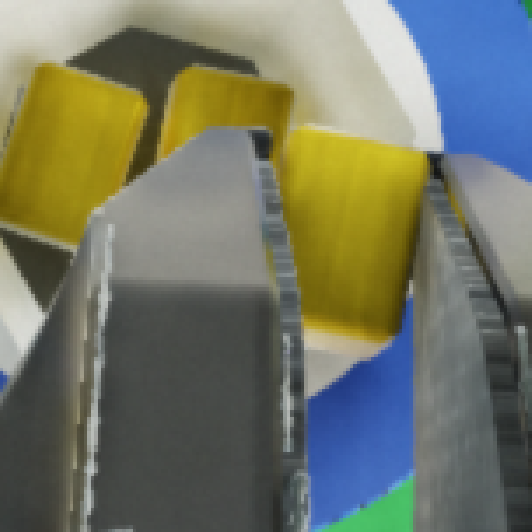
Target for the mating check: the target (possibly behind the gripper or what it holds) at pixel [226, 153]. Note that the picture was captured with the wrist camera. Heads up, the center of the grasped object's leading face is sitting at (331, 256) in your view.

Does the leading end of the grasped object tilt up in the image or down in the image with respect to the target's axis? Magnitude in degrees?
8° down
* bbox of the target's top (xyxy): [148, 57, 302, 249]
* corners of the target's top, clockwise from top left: (179, 57), (302, 81), (272, 249), (148, 226)
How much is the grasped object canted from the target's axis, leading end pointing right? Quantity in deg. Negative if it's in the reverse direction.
4
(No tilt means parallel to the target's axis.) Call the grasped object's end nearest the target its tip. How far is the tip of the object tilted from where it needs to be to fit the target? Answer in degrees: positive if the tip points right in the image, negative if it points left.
+4°
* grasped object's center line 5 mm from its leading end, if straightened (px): (346, 252)
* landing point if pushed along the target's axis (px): (294, 266)
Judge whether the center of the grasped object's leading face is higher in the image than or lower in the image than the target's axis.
lower
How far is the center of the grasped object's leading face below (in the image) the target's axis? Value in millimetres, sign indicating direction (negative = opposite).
7.3
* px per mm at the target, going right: 15.4
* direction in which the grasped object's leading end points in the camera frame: [-0.02, 0.23, 0.97]
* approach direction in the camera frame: [-0.09, 0.10, 0.99]
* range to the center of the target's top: 12.8 cm
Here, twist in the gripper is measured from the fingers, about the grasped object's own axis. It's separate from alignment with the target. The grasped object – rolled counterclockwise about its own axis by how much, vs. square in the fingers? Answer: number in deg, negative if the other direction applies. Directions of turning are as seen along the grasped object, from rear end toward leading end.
-9
